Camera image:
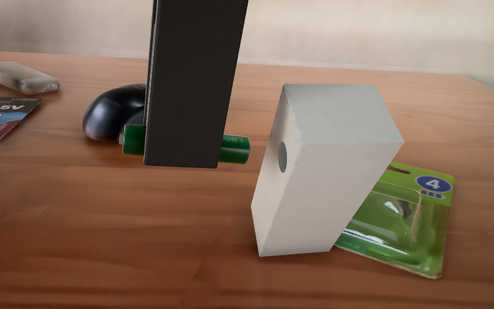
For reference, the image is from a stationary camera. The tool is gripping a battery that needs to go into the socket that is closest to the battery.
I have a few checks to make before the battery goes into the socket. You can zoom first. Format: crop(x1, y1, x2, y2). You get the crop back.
crop(200, 100, 300, 200)
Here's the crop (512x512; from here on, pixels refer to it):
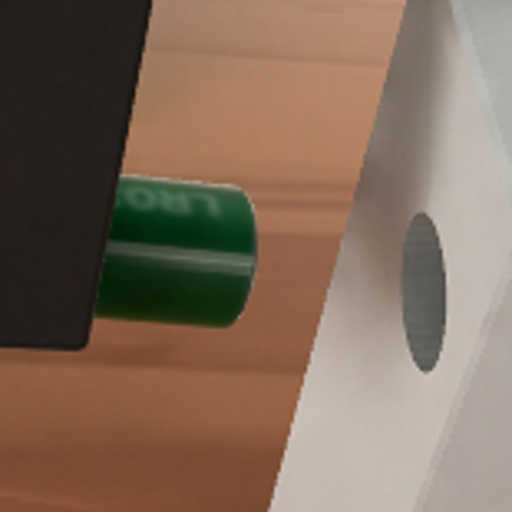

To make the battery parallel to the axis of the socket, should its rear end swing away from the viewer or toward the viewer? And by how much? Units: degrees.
away, 8°

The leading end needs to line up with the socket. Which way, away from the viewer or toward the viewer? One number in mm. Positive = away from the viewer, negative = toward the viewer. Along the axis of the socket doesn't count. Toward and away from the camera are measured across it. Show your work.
Leading end at (235, 258), socket at (422, 292)
Gap along the axis ≈ 12.8 mm
Pushed straight in, it lands at (407, 253)
Its miss has a component of 14.0 px away from the viewer
Scale that way ≈ 3.83 px/mm
Offset = 14.0 / 3.83 = 3.7 mm
=> -3.7

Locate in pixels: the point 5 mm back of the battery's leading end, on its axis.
(169, 251)

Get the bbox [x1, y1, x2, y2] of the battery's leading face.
[212, 187, 260, 329]

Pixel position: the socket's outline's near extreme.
(446, 292)

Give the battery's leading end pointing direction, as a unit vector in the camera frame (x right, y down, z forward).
[0.94, 0.08, 0.32]

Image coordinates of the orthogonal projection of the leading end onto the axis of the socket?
(246, 297)
